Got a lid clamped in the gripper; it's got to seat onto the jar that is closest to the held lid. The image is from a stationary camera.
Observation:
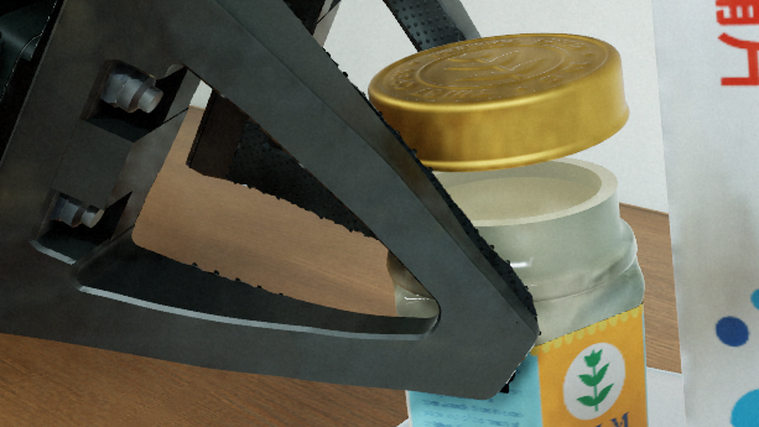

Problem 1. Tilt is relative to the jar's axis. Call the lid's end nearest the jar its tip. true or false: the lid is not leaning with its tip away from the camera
false
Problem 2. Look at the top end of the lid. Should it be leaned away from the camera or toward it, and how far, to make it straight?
Away from the camera, 2 degrees
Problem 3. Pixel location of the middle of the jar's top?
(505, 187)
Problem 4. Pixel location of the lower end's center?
(500, 128)
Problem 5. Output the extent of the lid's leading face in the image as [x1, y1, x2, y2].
[373, 89, 630, 174]
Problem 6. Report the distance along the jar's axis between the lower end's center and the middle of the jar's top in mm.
10 mm
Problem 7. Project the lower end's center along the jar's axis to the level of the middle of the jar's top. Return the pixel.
(505, 188)
